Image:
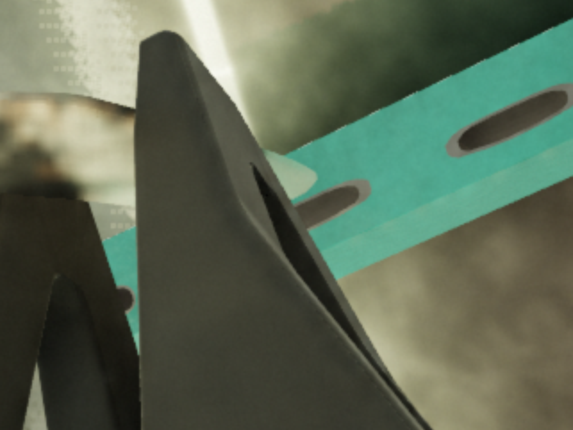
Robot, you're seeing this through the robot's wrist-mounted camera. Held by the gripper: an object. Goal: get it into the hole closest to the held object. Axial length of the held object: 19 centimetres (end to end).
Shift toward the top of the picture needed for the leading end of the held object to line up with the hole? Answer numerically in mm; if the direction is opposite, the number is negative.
-1.8
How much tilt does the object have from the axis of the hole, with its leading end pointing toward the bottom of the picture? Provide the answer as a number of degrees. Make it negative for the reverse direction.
0
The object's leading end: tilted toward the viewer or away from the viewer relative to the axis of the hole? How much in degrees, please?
0°
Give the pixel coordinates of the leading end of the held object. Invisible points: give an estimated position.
x=289, y=196
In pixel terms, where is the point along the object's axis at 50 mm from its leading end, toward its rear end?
x=144, y=160
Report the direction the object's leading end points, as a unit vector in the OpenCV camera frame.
[0.33, 0.05, 0.94]
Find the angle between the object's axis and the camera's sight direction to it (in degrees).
18°
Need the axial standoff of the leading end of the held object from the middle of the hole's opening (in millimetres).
10.0 mm
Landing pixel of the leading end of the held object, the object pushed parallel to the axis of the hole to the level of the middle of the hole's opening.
x=310, y=201
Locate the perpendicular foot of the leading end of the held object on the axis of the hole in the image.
x=287, y=209
